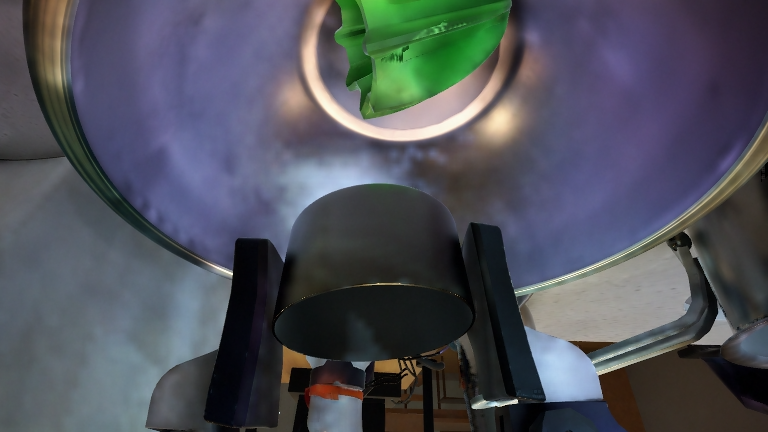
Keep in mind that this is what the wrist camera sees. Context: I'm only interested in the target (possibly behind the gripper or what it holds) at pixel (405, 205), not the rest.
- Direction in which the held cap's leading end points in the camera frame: [-0.06, -0.78, 0.62]
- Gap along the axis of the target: 22 mm
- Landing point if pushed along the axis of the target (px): (375, 170)
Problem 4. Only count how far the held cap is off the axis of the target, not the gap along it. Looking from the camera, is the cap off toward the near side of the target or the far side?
Near side
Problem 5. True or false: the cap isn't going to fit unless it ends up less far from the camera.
False
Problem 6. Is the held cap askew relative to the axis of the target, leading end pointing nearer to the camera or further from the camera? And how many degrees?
4° further
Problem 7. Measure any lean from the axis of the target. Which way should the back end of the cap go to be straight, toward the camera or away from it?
Away from the camera, by 4°.
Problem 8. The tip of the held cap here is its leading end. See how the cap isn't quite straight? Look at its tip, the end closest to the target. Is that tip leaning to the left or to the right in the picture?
Left
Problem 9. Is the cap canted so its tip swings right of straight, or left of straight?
Left
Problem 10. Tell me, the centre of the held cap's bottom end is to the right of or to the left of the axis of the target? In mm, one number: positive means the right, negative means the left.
-9
